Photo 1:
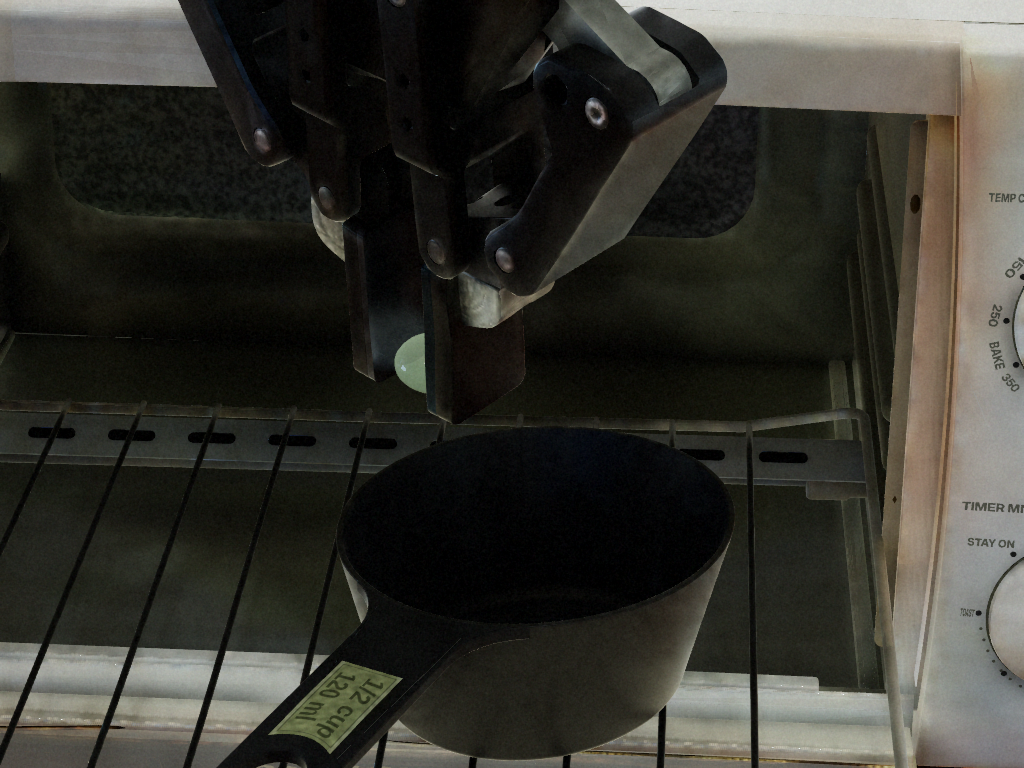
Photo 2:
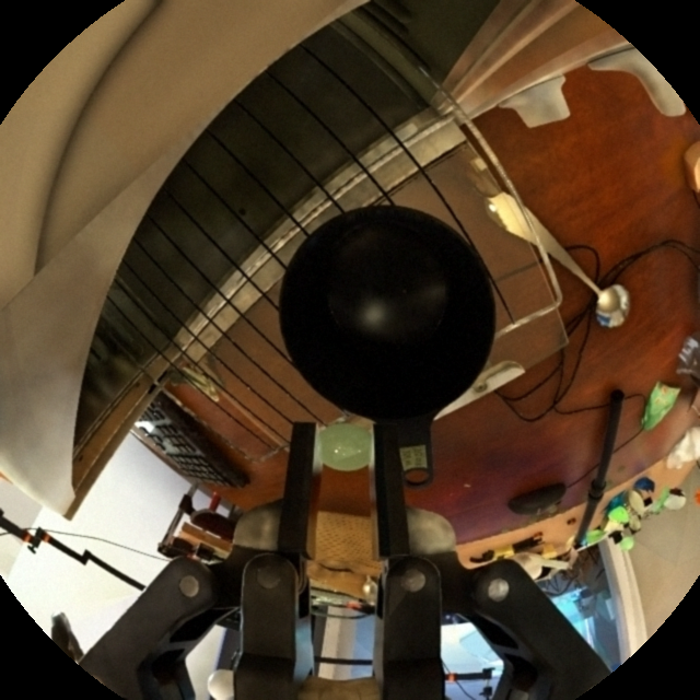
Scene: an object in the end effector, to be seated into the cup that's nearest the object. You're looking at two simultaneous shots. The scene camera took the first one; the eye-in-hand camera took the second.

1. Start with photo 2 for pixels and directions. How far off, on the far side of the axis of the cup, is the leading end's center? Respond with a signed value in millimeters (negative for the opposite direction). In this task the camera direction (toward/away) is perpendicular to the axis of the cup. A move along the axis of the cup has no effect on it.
17.5

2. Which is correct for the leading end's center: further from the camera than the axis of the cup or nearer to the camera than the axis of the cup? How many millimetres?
17.5 mm further

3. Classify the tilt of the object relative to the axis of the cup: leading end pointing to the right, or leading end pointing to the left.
Left

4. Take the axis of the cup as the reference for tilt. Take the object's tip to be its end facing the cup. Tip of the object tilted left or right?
Left

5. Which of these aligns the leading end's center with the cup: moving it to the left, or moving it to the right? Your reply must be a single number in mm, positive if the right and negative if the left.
12.2
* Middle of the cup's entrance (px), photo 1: (537, 520)
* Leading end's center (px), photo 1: (438, 380)
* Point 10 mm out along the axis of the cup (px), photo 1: (537, 478)
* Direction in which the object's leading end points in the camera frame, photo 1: [-0.08, 0.88, 0.47]
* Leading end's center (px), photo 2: (345, 438)
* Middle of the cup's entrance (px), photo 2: (389, 335)
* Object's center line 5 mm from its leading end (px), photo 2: (345, 451)
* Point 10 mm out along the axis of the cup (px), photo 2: (389, 350)
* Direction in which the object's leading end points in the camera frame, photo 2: [0.01, -0.54, 0.84]
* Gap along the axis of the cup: 35.2 mm
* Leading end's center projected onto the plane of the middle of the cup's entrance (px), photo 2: (355, 370)
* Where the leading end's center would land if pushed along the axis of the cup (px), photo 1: (439, 529)
